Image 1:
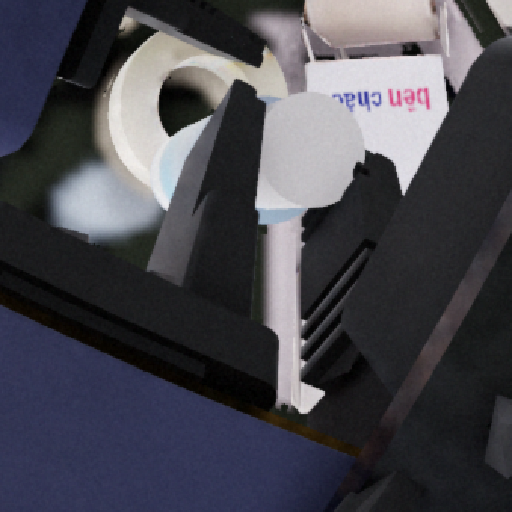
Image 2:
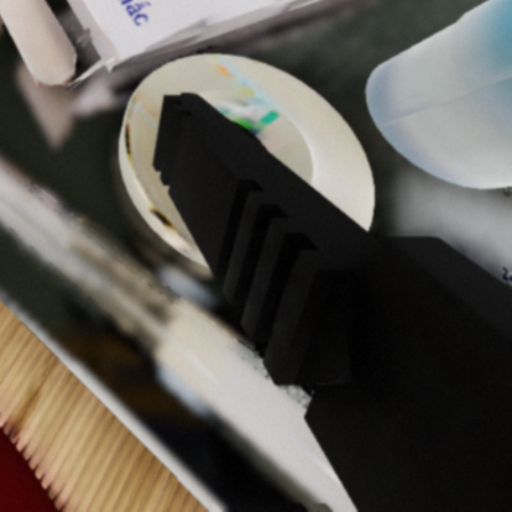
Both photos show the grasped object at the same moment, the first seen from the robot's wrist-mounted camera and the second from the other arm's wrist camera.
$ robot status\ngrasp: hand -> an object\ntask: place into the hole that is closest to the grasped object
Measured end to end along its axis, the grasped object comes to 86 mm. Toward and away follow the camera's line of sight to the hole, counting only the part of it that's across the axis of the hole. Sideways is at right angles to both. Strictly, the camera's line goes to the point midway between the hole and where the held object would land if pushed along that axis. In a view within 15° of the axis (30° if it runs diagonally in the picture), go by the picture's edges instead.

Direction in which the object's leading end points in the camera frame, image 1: [-0.27, 0.09, 0.96]
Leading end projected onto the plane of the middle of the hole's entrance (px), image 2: [357, 152]
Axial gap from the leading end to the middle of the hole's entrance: 20.9 mm
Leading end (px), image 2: [443, 116]
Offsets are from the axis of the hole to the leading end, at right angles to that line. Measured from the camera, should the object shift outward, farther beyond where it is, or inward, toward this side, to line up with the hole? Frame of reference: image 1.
Outward
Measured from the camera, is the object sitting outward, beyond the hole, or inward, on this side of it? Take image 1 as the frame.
Inward
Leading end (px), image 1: [192, 176]
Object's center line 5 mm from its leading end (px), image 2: [476, 105]
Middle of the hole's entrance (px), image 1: [206, 104]
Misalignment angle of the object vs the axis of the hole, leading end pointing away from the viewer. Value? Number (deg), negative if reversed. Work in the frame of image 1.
4
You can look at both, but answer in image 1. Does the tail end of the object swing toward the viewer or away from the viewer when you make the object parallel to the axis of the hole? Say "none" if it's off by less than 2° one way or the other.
Away
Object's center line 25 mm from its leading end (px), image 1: [216, 170]
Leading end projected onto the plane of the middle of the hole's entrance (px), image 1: [171, 181]
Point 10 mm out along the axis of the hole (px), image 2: [257, 131]
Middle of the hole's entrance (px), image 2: [238, 146]
